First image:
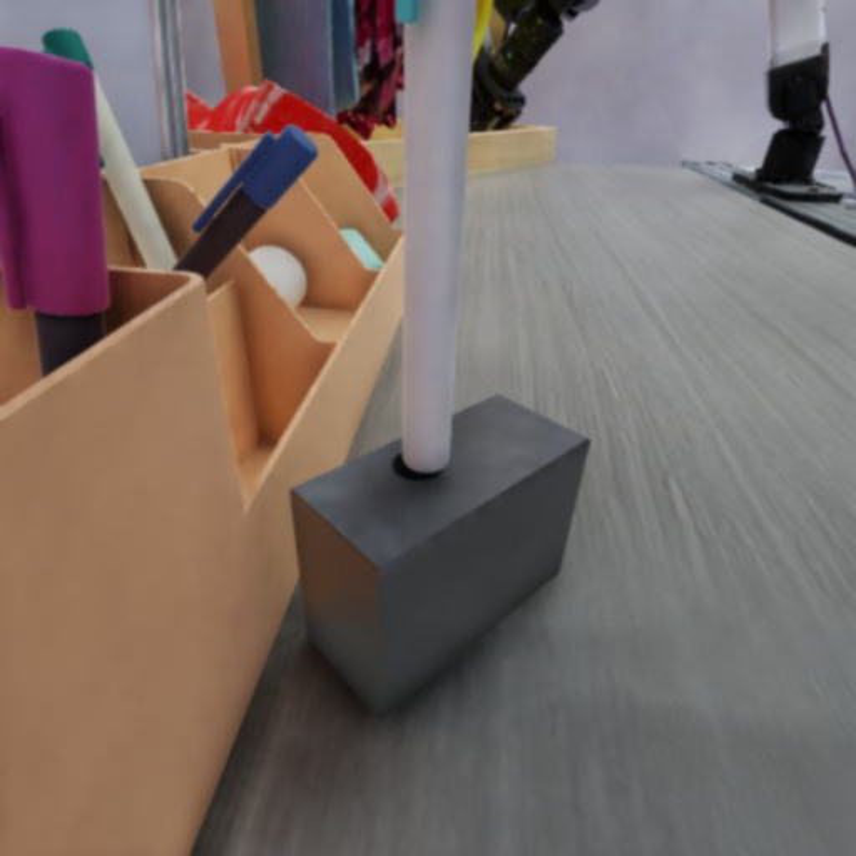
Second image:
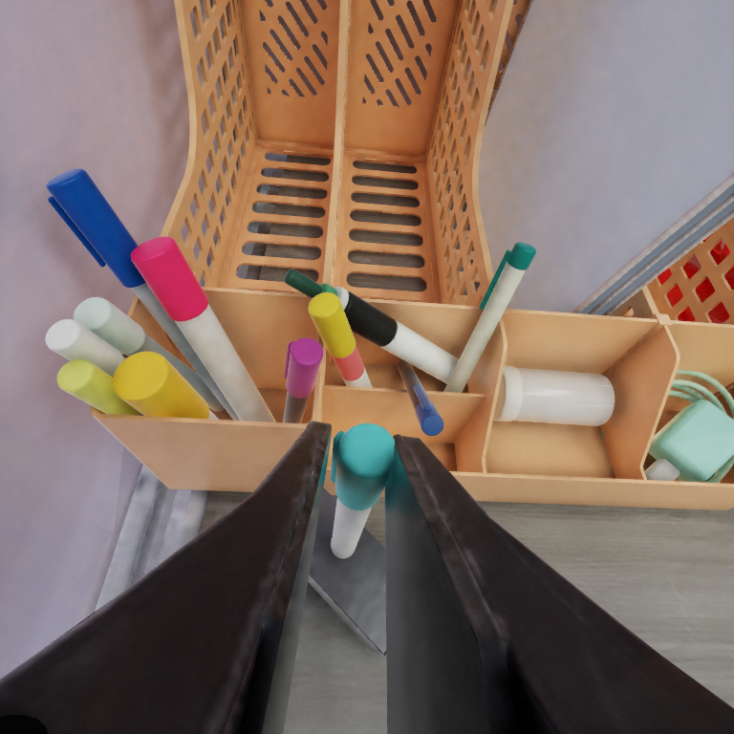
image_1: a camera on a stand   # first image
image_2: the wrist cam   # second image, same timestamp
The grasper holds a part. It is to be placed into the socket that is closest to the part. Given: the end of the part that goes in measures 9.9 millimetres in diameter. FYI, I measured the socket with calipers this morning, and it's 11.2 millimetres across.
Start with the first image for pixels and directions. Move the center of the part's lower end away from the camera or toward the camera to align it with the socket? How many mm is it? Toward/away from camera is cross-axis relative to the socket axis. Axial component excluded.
away, 0.4 mm
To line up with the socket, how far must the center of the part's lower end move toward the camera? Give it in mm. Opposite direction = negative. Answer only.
-0.4
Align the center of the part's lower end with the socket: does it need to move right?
no
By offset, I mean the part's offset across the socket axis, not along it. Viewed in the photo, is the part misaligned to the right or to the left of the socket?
Right
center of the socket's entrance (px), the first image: (418, 464)
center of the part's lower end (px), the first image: (425, 461)
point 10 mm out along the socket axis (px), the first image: (419, 425)
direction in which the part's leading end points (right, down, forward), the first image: [-0.03, 0.85, 0.53]
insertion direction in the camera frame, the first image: [-0.04, 0.84, 0.53]
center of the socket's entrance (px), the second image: (343, 542)
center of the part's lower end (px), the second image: (343, 546)
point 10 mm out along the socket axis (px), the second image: (345, 537)
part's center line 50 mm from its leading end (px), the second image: (350, 516)
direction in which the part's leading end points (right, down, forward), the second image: [-0.10, 0.54, 0.84]
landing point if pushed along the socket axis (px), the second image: (343, 546)
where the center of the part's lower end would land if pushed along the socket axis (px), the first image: (425, 466)
